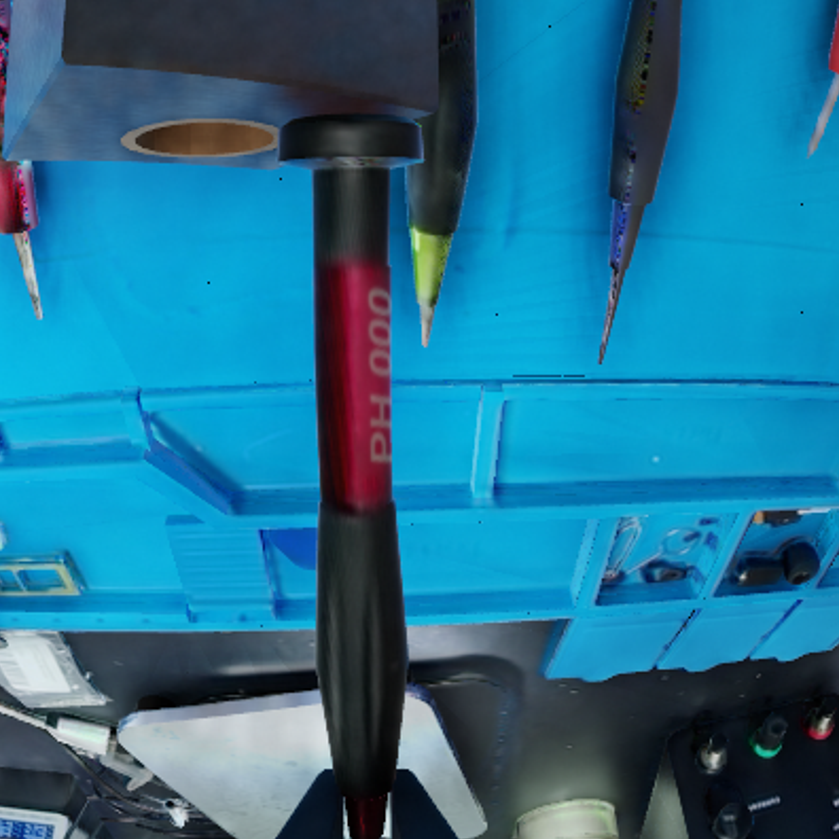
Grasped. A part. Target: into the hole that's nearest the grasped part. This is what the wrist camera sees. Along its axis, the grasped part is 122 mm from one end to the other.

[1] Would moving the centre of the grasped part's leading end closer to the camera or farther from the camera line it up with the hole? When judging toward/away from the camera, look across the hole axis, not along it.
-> farther
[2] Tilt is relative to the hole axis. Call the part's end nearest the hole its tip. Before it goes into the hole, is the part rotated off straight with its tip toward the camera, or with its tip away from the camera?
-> It's rotated with its tip toward the camera.
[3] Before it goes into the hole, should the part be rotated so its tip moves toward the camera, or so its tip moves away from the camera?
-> It should be rotated so its tip moves away from the camera.
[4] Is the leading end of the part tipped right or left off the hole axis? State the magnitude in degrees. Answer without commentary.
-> left, 2 deg
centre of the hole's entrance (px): [204, 140]
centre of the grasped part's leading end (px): [349, 120]
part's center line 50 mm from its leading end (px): [358, 567]
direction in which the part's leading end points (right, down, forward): [-0.02, -0.92, -0.39]
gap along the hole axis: 2 mm
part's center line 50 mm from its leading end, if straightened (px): [351, 596]
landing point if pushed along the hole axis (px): [349, 103]
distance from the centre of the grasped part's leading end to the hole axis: 22 mm
